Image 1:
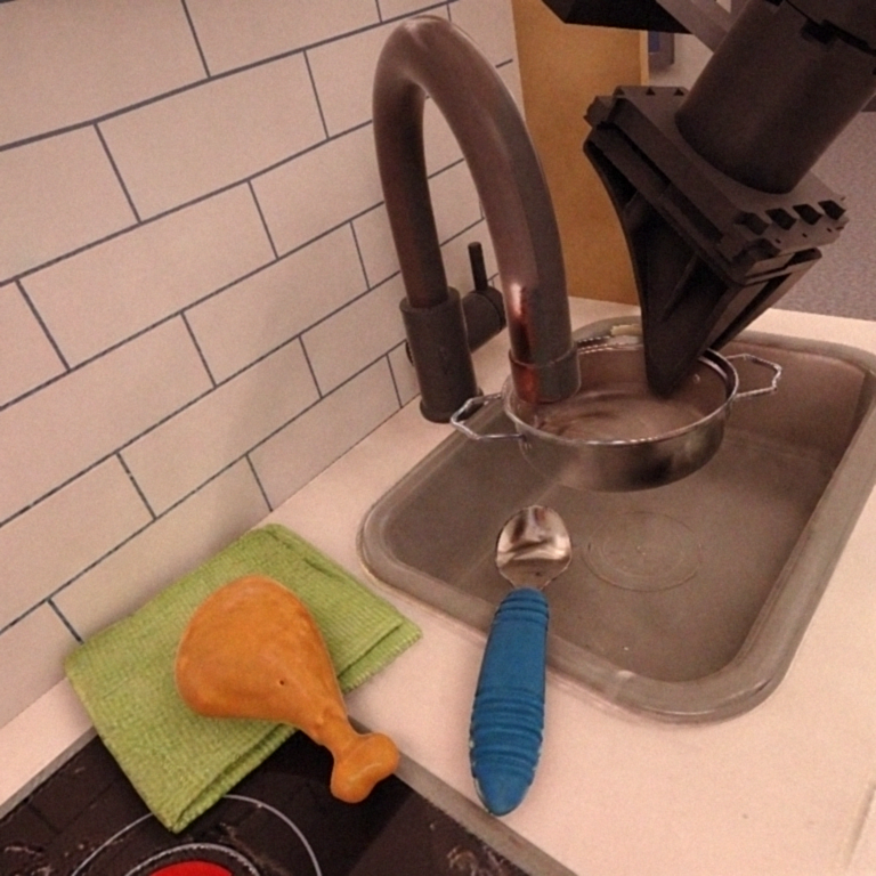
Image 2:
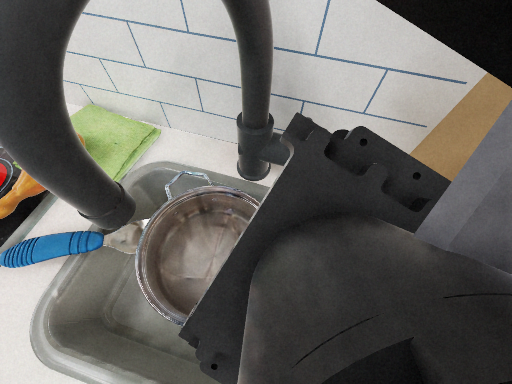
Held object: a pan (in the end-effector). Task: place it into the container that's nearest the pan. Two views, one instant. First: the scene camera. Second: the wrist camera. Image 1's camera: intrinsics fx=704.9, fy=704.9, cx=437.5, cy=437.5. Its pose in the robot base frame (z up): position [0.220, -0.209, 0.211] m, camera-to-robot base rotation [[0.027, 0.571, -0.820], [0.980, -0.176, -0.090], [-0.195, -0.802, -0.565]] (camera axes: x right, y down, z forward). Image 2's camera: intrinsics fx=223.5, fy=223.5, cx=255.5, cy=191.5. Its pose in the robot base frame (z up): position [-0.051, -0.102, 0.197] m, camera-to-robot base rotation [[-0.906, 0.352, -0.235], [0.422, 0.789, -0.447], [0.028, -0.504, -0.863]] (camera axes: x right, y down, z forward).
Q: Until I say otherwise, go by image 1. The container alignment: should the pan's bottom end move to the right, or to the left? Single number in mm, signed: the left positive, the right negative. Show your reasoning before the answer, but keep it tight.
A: Bottom at (618, 441), container at (636, 446)
Gap along the axis ≈ 3.6 mm
Pushed straight in, it lands at (618, 447)
Its miss has a component of 18.5 px to the left
Scale that way ≈ 2.23 px/mm
Offset = 18.5 / 2.23 = 8.3 mm
Final answer: -8.3

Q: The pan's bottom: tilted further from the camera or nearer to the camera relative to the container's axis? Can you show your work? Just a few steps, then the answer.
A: If it were straight, the pan would be seen about 53° from end-on
It's seen about 58° from end-on
Its tail end leans 58 - 53 = 5° further from the camera, so its bottom points nearer to the camera
Final answer: nearer

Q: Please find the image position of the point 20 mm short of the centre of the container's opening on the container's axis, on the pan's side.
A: (635, 410)

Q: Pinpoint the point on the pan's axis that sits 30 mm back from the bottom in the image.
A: (614, 383)

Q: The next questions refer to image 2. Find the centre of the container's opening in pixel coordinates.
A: (216, 268)

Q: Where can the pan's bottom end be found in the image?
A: (214, 257)

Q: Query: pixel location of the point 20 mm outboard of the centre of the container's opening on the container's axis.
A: (213, 262)

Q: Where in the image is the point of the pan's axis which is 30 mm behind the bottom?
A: (212, 246)

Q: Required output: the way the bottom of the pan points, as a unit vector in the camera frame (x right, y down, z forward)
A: [-0.11, 0.52, 0.85]

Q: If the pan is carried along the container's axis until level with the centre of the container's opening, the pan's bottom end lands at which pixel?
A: (215, 258)
